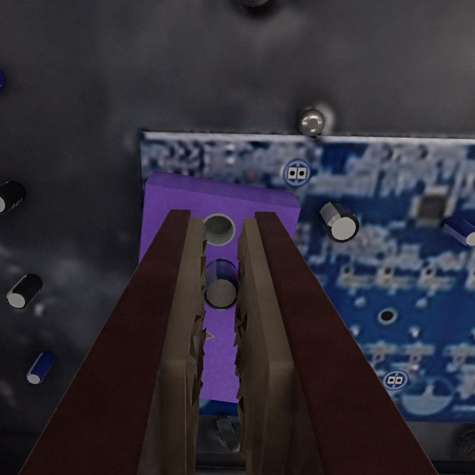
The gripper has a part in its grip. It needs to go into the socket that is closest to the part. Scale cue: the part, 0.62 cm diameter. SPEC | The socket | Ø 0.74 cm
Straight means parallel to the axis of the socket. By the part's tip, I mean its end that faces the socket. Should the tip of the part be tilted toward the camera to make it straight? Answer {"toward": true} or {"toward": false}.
{"toward": true}
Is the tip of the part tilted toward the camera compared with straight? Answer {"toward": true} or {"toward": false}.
{"toward": false}
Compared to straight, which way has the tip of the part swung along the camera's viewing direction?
Away from the camera
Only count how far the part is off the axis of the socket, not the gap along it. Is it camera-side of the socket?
Yes.
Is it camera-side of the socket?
Yes.
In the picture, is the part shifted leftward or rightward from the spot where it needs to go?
It's shifted rightward.
